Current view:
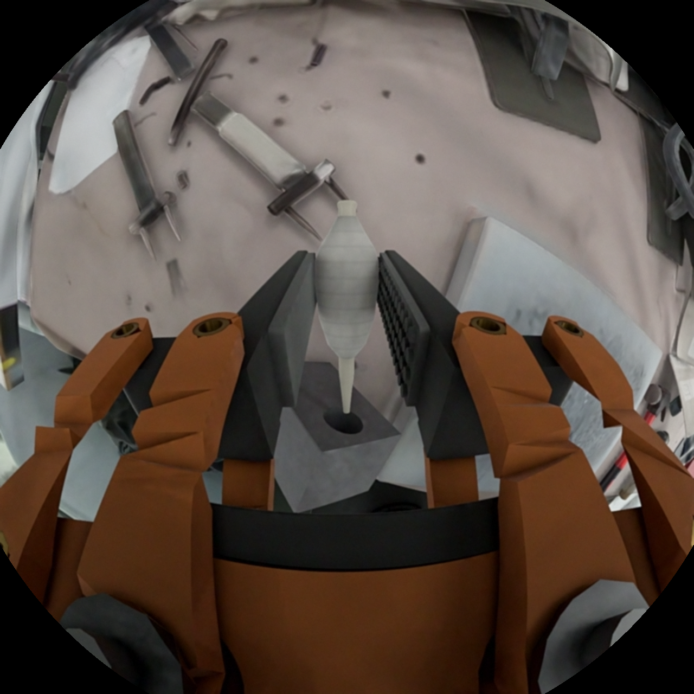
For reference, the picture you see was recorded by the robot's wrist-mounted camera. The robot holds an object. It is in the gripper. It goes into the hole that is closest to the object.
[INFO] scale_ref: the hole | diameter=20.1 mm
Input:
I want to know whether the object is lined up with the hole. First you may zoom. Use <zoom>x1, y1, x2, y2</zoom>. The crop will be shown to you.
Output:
<zoom>260, 250, 480, 470</zoom>
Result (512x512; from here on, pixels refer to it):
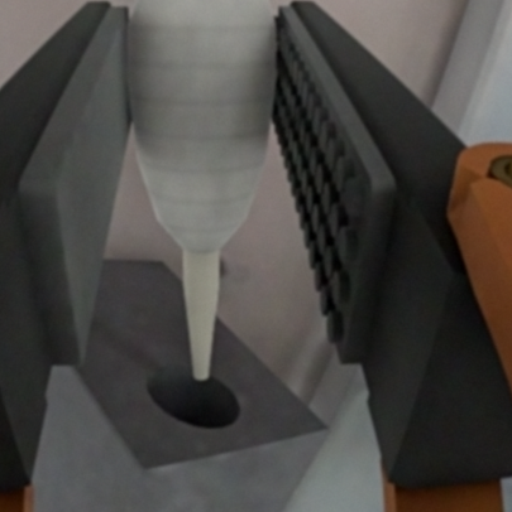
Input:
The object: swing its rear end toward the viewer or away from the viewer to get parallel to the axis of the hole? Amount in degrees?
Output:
away, 5 deg
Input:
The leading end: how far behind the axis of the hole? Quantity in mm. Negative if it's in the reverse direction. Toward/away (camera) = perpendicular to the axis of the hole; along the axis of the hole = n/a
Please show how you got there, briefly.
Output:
Leading end at [201, 375], hole at [193, 395]
Gap along the axis ≈ 4.4 mm
Pushed straight in, it lands at [193, 393]
Its miss has a component of 2.2 px away from the viewer
Scale that way ≈ 2.7 px/mm
Offset = 2.2 / 2.7 = 0.8 mm
Answer: 0.8
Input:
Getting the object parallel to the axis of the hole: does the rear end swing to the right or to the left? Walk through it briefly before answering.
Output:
Leading end at [201, 375]
50 mm back along its center line: [202, 125]
If it were straight, that would be at [300, 142]
The difference has a component of 95.6 px to the left
At about 5.88 px/mm, that's 95.6 / 5.88 = 16.3 mm
Its rear end leans asin(16.3 / 50) = 19° that way, so its leading end points to the right
Answer: right
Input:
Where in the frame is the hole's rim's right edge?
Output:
[239, 415]
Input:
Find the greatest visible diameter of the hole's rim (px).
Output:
99 px
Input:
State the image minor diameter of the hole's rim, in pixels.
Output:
54 px
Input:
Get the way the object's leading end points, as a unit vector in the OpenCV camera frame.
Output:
[0.00, 0.93, 0.36]
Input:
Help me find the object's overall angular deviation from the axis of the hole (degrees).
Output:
20 deg
